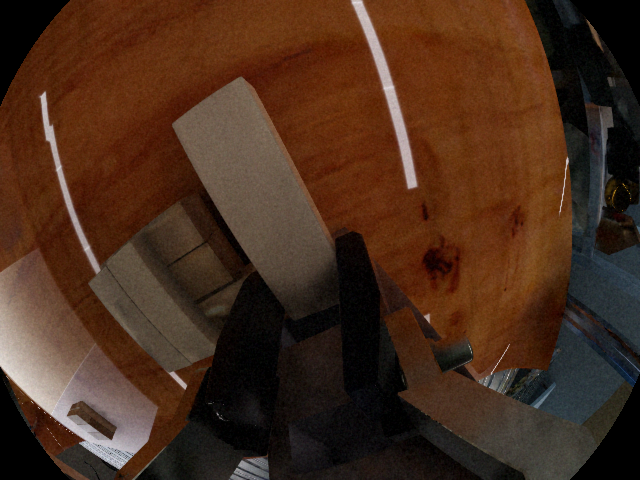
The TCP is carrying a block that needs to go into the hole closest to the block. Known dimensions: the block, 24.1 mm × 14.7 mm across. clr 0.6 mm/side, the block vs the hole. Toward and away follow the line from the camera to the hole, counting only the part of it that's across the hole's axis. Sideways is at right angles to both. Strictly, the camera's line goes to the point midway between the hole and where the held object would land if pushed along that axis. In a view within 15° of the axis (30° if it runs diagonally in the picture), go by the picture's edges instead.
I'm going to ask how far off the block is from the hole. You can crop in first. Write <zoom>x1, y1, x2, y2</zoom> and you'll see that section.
<zoom>80, 40, 470, 430</zoom>
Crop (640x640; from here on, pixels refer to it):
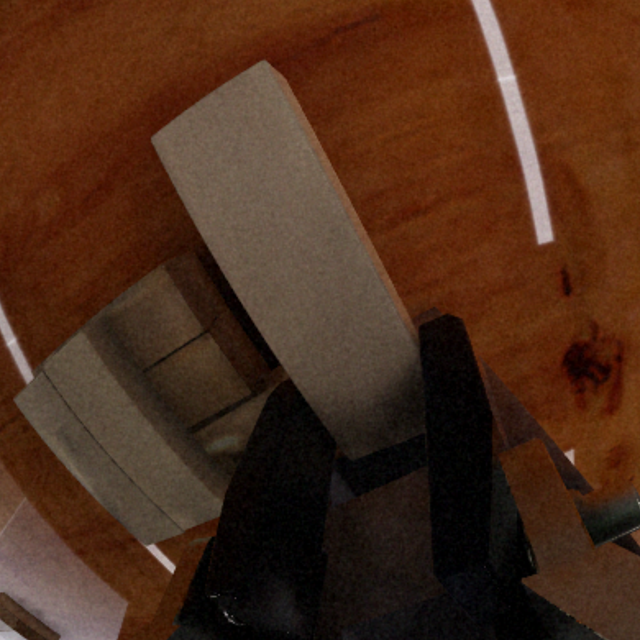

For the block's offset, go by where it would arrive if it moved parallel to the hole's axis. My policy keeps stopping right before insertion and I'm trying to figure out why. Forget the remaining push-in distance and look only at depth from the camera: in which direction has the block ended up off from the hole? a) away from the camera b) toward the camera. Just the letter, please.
a

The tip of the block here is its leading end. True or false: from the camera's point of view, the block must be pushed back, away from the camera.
False

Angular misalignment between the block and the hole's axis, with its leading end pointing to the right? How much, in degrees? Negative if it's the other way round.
1

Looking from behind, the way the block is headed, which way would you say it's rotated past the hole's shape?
Clockwise.

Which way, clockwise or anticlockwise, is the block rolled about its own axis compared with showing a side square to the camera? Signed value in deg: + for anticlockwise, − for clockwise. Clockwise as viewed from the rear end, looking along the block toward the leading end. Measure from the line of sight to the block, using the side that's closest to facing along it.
-16

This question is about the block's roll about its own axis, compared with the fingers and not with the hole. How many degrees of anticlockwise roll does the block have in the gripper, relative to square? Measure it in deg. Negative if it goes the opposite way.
0
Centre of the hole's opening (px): [378, 462]
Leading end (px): [398, 422]
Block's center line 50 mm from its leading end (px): [279, 217]
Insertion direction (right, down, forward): [0.42, 0.82, 0.38]
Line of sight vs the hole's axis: 52 degrees
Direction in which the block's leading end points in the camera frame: [0.43, 0.82, 0.38]
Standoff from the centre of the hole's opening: 5.5 mm
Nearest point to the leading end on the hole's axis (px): [367, 445]
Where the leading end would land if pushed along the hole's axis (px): [408, 439]
